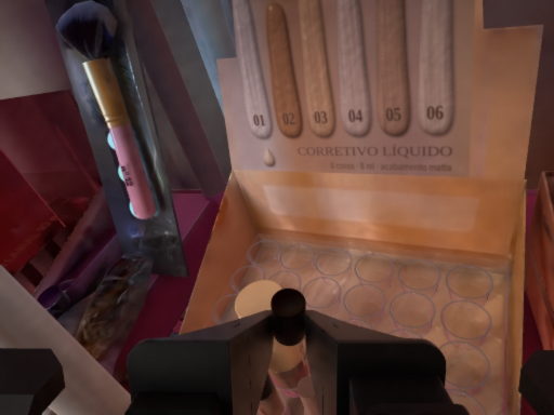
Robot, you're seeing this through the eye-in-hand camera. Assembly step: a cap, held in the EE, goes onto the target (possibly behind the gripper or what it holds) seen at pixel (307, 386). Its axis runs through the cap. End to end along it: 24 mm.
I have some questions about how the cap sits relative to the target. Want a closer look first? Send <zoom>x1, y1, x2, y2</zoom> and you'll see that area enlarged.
<zoom>210, 265, 360, 415</zoom>
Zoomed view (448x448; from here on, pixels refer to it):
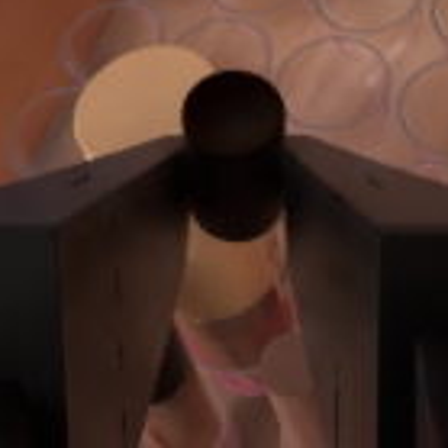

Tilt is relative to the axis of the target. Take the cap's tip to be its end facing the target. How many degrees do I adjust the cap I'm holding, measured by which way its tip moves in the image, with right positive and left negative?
10°

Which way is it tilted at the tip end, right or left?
left

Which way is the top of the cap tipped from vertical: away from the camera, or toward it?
toward

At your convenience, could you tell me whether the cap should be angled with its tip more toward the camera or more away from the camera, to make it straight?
Toward

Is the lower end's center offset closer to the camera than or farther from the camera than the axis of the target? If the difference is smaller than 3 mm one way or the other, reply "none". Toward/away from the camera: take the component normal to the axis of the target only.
farther

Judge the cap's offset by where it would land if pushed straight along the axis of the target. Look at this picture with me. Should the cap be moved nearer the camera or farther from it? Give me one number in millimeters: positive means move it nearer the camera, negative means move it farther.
+8.0 mm

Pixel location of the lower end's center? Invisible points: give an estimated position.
[236, 200]

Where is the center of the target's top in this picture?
[291, 364]

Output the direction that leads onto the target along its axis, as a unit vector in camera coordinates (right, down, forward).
[0.25, 0.76, 0.59]

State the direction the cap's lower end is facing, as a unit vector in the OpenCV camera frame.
[0.05, 0.75, 0.66]

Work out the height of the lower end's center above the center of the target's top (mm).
34.7 mm

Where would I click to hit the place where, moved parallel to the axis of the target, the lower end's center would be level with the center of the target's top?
[284, 317]

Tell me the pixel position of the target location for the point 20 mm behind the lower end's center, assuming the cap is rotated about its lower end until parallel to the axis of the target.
[203, 119]

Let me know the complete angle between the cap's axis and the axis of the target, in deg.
12°
